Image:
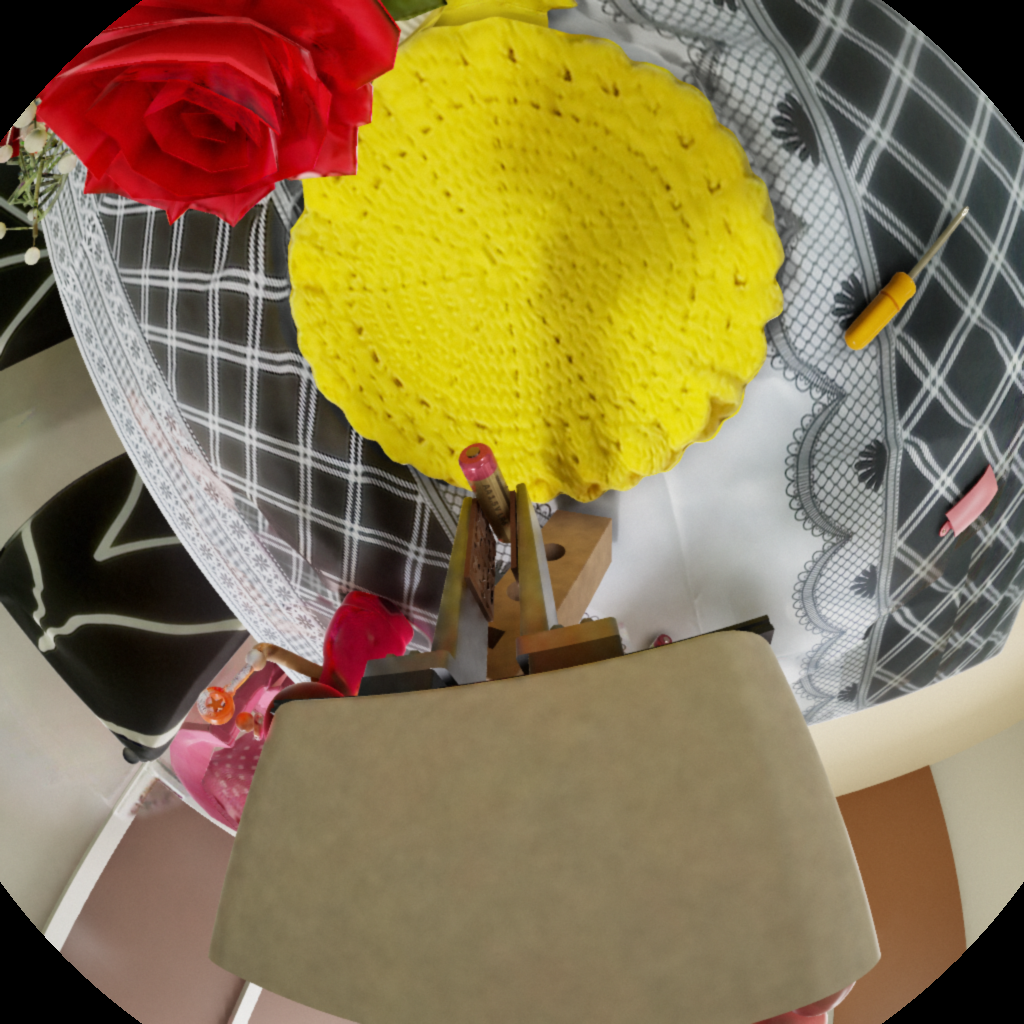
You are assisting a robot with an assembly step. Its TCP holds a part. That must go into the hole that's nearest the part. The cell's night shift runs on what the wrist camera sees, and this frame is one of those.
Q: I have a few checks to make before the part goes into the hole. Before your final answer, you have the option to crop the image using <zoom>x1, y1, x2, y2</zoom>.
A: <zoom>390, 410, 620, 640</zoom>
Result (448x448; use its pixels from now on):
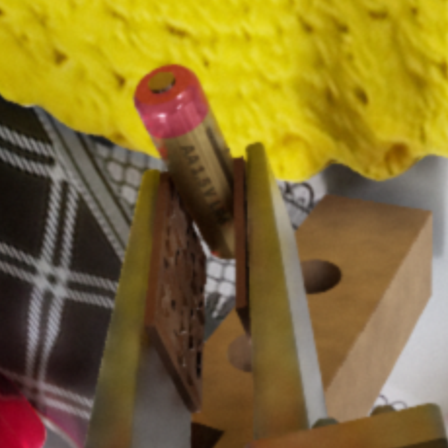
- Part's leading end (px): [235, 238]
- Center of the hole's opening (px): [258, 350]
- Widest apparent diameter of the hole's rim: 64 px
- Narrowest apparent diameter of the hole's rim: 42 px
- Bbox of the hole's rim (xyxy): [226, 330, 290, 372]
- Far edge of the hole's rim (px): [255, 330]
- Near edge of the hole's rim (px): [261, 372]
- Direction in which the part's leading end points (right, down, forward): [0.29, 0.64, 0.71]
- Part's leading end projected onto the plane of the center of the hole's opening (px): [252, 353]
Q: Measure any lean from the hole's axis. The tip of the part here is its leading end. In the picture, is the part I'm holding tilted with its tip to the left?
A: No
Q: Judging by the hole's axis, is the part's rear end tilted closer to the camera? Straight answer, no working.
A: Yes
